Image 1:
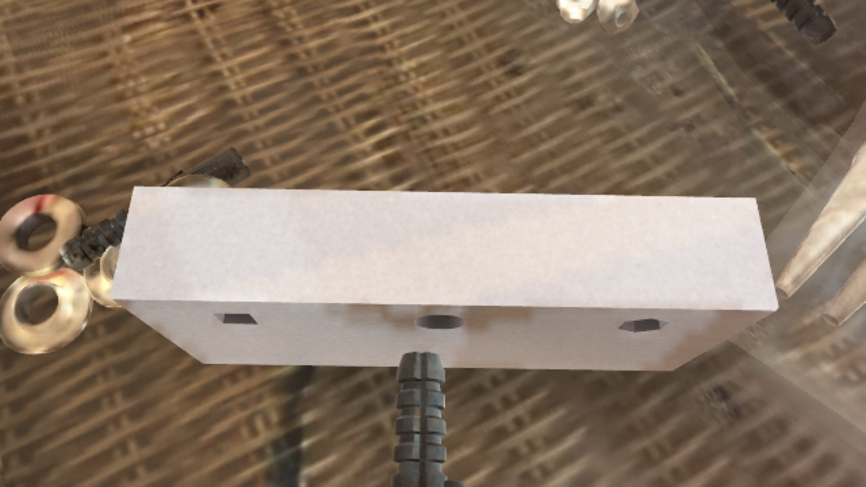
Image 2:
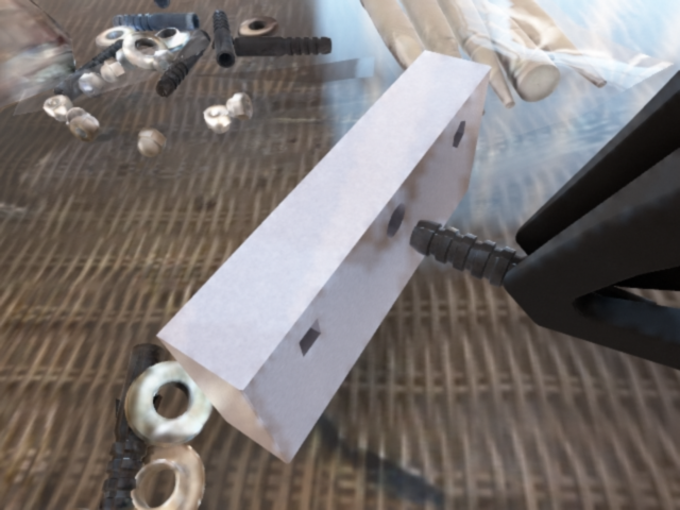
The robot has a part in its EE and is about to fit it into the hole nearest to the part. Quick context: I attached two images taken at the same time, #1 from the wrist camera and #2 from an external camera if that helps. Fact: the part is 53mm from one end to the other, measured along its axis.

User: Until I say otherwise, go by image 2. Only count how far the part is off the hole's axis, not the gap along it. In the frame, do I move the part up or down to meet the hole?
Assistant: up

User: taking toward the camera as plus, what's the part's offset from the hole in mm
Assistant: +4.5 mm
